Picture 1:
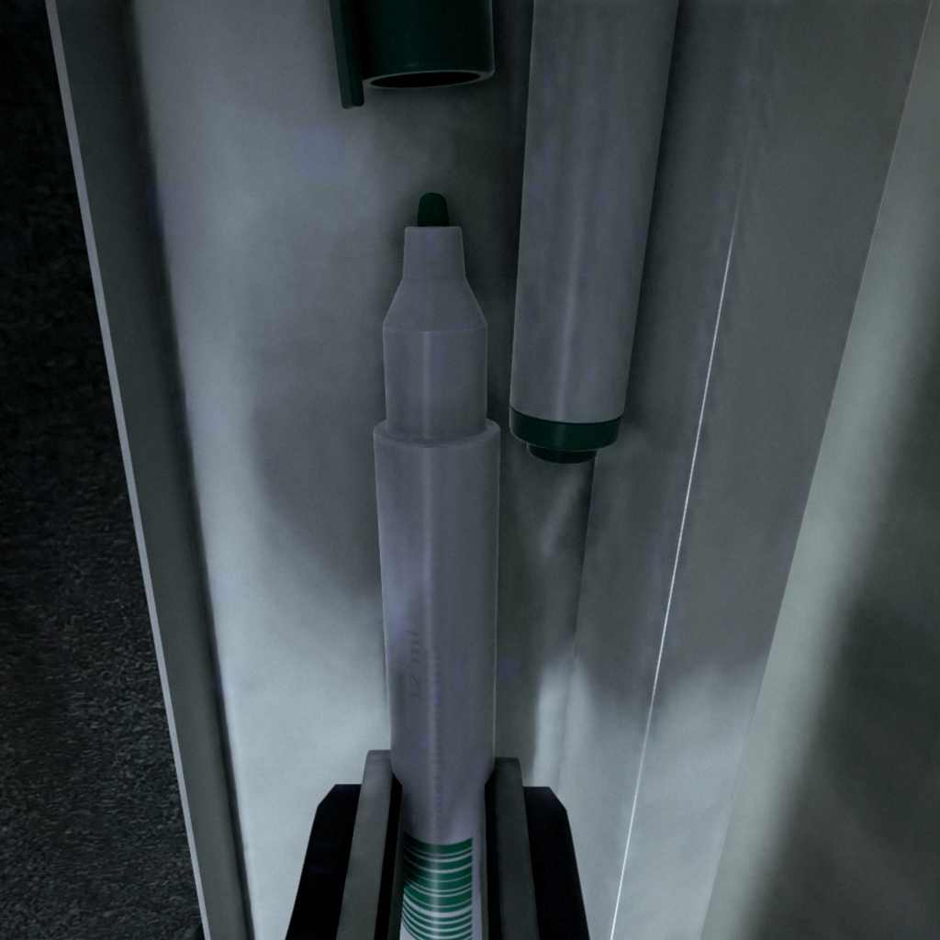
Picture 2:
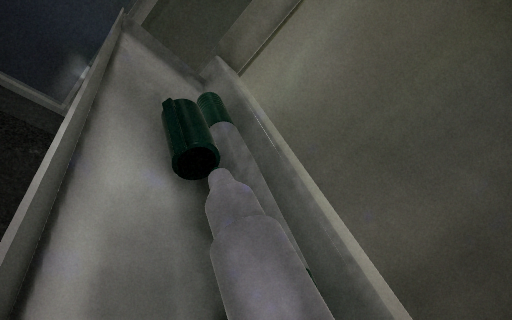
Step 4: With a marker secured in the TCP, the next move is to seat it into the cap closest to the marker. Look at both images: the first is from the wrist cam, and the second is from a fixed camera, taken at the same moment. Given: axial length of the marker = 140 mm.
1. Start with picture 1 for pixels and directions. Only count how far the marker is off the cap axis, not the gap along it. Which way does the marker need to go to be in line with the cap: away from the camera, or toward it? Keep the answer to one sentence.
It needs to go away from the camera.
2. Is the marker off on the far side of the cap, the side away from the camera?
No
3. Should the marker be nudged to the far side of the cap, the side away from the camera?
Yes
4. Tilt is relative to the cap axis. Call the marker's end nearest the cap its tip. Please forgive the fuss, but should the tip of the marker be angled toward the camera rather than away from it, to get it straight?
Yes
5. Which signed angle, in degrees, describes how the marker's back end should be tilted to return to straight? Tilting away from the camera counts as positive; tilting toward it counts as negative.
+5°
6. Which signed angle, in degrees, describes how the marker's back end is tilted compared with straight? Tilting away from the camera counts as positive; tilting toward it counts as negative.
-5°
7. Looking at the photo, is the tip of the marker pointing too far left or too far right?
It's pointing too far right.
